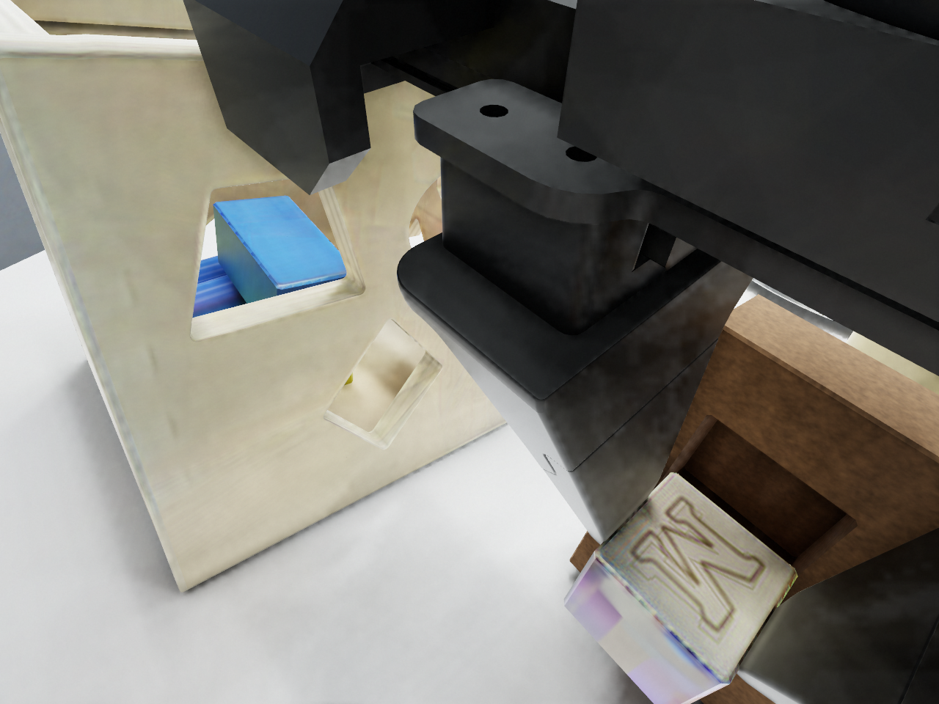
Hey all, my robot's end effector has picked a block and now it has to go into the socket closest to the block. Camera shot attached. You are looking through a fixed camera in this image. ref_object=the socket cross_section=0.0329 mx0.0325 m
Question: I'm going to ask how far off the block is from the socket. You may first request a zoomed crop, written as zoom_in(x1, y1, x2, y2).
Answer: zoom_in(489, 254, 939, 704)
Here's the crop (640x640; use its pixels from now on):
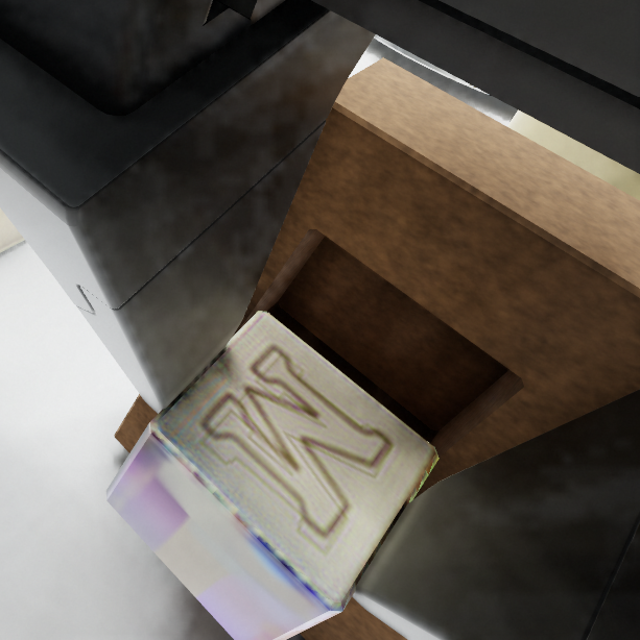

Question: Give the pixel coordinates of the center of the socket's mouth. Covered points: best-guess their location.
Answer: (354, 361)

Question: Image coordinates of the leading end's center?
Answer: (307, 414)

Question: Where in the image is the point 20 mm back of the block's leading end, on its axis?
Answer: (238, 497)

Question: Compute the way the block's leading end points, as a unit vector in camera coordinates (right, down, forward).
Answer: [0.75, -0.43, 0.51]

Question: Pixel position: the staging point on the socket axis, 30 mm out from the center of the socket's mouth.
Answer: (256, 470)

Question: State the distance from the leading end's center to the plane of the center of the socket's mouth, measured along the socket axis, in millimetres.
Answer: 5.5 mm

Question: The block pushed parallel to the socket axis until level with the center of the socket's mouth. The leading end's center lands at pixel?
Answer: (323, 396)

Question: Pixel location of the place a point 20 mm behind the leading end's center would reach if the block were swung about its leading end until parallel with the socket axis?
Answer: (242, 486)

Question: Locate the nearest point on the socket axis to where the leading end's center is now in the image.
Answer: (338, 379)

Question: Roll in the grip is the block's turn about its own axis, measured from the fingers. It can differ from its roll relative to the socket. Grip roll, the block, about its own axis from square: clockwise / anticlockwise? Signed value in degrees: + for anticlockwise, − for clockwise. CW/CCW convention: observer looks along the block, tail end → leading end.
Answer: -1

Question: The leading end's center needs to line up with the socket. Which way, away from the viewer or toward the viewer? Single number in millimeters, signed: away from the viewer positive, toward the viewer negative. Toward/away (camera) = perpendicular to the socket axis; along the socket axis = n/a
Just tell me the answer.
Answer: -10.2

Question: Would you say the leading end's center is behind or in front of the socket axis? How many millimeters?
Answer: behind, 10.2 mm

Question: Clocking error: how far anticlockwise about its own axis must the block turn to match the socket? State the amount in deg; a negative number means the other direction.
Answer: +1

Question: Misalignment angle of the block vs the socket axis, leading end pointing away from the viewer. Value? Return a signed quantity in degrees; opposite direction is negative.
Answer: -8
